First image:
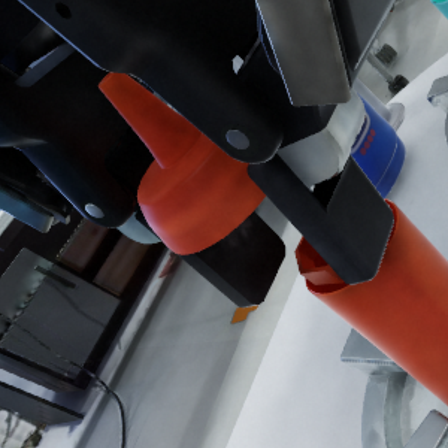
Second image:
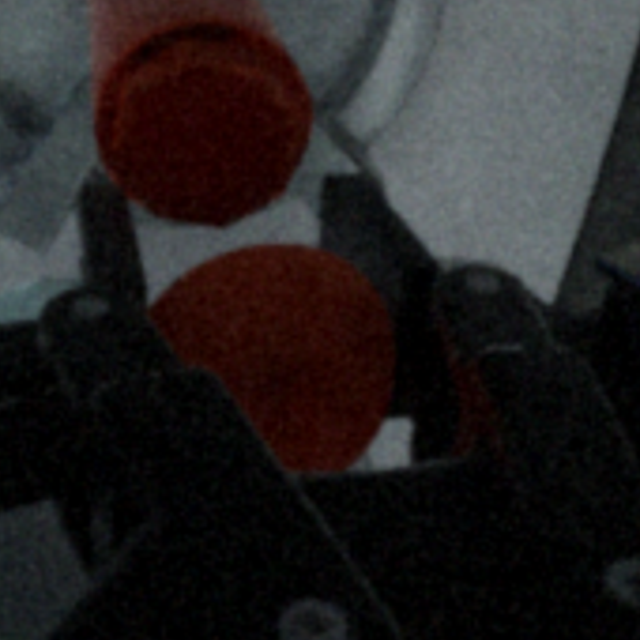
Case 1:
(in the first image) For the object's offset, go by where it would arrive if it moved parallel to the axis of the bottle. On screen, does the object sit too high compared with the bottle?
No
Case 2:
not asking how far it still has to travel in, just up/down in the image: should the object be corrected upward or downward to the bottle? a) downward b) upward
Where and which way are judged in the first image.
b
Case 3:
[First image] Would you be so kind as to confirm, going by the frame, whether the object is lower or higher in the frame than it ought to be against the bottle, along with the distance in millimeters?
Lower, 8 mm
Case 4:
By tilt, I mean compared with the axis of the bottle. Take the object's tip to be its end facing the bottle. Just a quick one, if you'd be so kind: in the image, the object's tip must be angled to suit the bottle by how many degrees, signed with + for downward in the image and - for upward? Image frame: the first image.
-3°
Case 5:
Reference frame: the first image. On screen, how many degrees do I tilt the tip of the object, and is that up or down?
3°, up
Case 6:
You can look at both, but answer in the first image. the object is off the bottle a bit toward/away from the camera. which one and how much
toward, 13 mm
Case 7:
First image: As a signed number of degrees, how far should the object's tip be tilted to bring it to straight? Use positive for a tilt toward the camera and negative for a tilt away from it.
+5°
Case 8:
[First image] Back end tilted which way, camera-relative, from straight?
Toward the camera.
